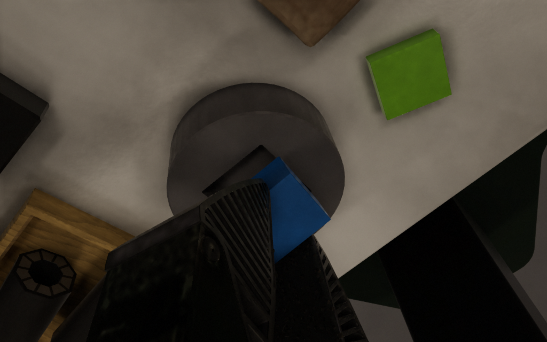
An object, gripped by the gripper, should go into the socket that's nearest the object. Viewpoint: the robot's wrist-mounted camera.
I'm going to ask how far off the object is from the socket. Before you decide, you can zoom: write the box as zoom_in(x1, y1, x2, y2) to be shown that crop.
zoom_in(100, 92, 350, 342)
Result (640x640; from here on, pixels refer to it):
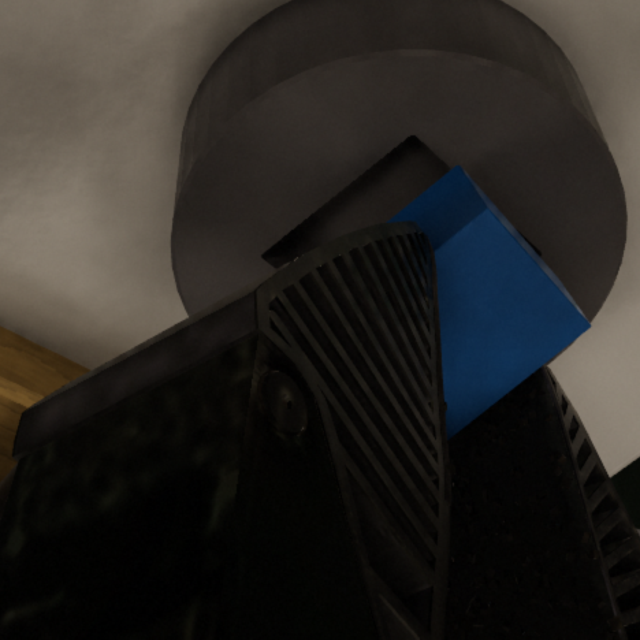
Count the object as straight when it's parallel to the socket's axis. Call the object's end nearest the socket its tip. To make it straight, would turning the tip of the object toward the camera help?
Yes
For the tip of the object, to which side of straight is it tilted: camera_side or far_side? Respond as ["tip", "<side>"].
["tip", "far_side"]
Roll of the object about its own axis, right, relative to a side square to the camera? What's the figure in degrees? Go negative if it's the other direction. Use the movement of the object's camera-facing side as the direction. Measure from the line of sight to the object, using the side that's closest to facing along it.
-13
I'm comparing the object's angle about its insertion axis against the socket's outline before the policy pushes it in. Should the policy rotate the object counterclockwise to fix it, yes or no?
Yes.
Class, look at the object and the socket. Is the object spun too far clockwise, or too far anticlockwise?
clockwise
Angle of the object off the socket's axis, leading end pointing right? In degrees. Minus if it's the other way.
-10
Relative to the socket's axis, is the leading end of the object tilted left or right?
Left
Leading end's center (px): (438, 281)
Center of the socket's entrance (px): (403, 255)
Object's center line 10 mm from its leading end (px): (460, 322)
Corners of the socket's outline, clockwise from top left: (259, 256), (413, 133), (543, 254), (395, 362)
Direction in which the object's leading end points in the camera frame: [-0.28, -0.46, 0.84]
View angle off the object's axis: 36°
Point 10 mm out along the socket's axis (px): (410, 302)
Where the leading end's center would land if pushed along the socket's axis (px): (432, 249)
